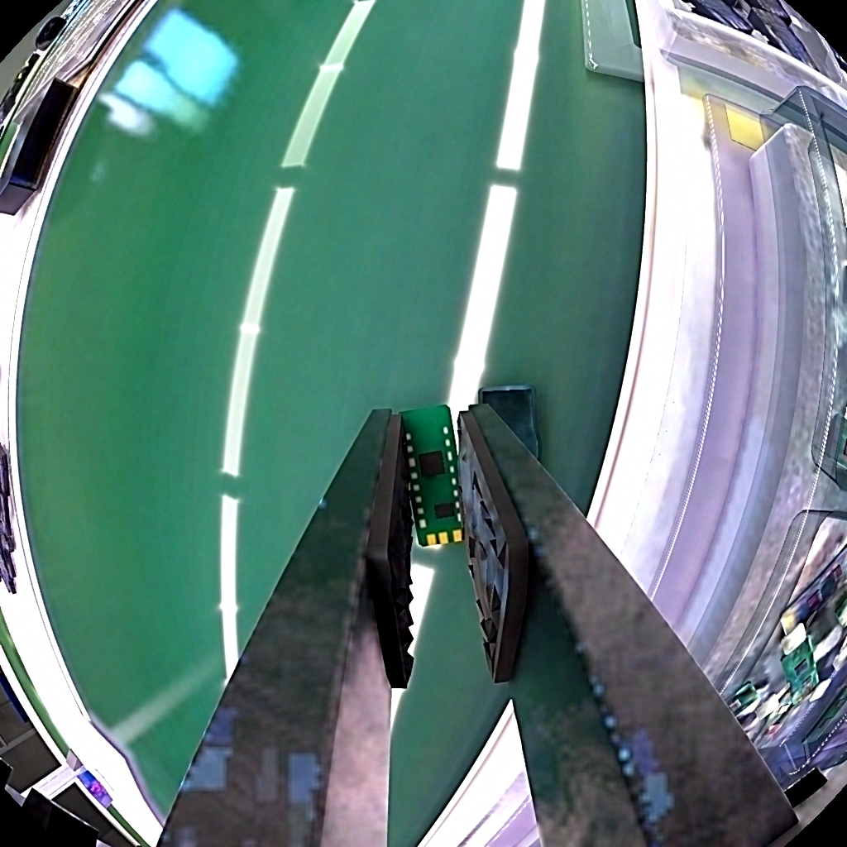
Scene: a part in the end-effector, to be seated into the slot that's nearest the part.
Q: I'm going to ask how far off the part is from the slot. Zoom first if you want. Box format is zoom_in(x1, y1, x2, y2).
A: zoom_in(310, 310, 600, 600)
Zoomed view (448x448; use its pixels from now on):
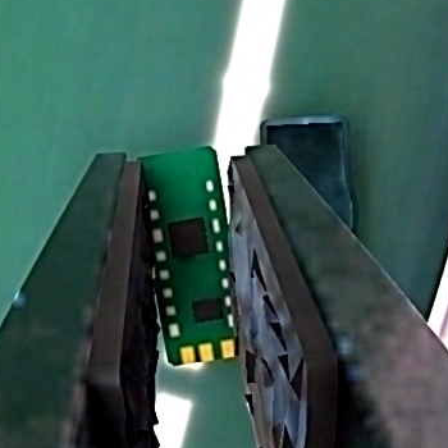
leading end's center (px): (191, 257)
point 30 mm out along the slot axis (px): (302, 254)

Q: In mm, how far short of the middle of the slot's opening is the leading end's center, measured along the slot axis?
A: Can't tell exactly when looking along the axis: roughly 19 to 30 mm. A side view would settle it.
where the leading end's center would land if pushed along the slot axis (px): (222, 227)

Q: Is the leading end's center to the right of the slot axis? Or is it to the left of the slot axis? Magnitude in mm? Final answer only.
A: 15 mm left

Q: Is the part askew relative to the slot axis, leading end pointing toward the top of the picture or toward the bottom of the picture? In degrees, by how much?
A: 3° down

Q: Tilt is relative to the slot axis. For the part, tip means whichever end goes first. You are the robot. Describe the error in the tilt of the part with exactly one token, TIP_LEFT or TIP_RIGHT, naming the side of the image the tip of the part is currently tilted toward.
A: TIP_LEFT

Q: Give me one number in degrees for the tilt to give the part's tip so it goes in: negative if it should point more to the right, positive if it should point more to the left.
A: -14°

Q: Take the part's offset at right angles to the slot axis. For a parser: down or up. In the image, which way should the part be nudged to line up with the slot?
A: up
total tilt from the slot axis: 15°
